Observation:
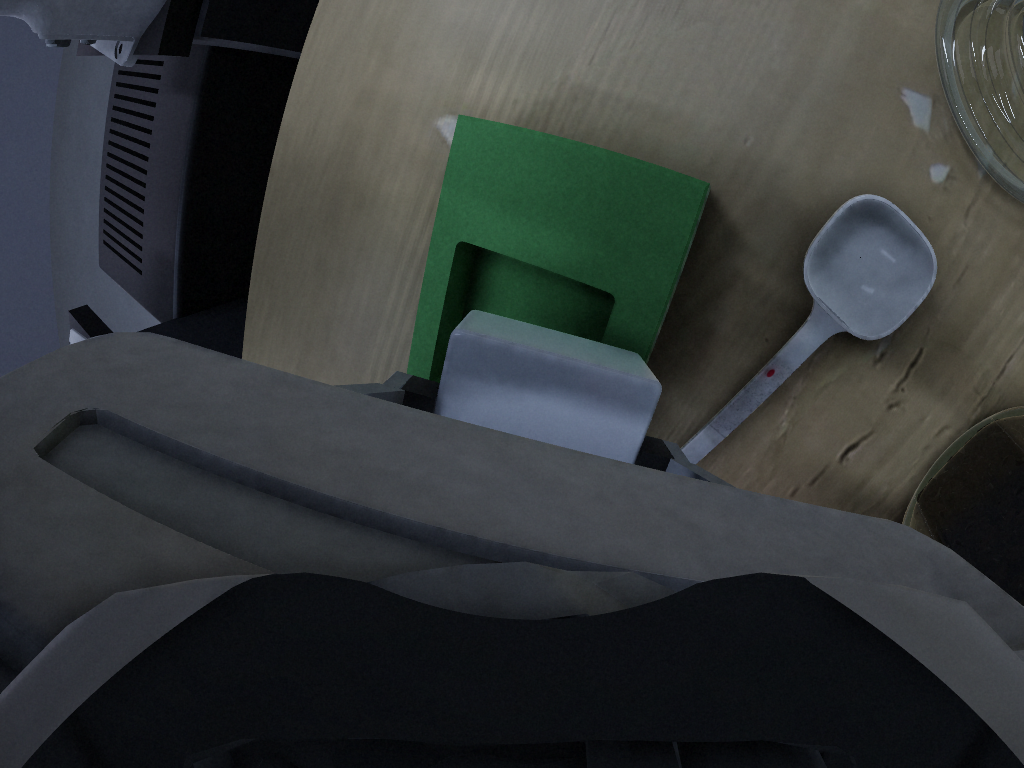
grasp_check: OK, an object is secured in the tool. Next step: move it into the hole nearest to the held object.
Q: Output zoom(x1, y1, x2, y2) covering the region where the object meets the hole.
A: zoom(260, 120, 790, 650)
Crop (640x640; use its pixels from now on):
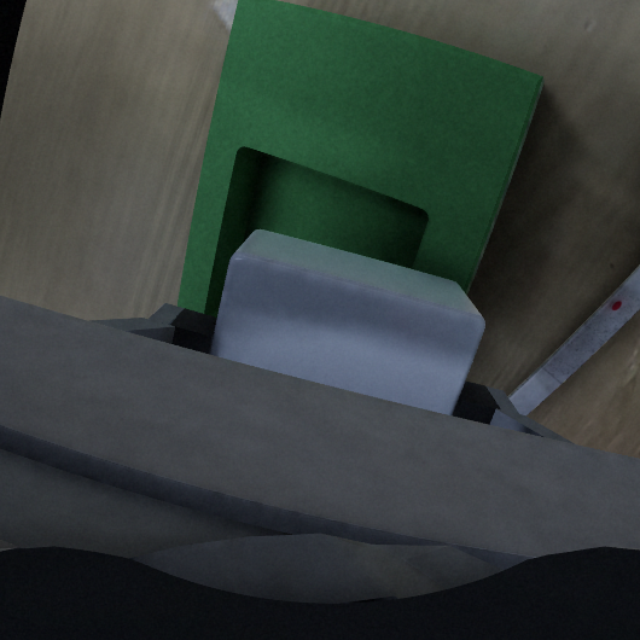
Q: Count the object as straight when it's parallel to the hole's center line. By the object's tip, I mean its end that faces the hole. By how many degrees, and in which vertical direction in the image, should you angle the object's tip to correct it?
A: 4° up
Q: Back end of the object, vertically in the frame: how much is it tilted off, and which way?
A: 4°, up
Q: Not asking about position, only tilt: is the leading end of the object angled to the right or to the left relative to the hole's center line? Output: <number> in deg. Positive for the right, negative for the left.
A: -19
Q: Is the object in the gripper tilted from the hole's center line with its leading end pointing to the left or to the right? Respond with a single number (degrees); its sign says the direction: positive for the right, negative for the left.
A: -19
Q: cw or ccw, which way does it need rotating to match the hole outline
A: cw
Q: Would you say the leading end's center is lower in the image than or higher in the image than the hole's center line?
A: lower
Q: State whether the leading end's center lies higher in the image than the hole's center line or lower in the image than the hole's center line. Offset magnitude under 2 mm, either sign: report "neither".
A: lower
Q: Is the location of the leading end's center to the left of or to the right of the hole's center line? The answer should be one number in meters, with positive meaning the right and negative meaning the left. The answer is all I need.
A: 0.013
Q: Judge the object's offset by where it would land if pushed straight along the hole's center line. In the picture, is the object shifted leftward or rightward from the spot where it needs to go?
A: It's shifted rightward.
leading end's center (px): (330, 353)
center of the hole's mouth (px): (304, 270)
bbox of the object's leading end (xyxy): [210, 226, 462, 462]
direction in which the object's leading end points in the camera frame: [0.06, -0.32, 0.95]
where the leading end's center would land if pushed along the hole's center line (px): (347, 334)
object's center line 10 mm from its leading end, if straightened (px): (316, 369)
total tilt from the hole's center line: 20 degrees
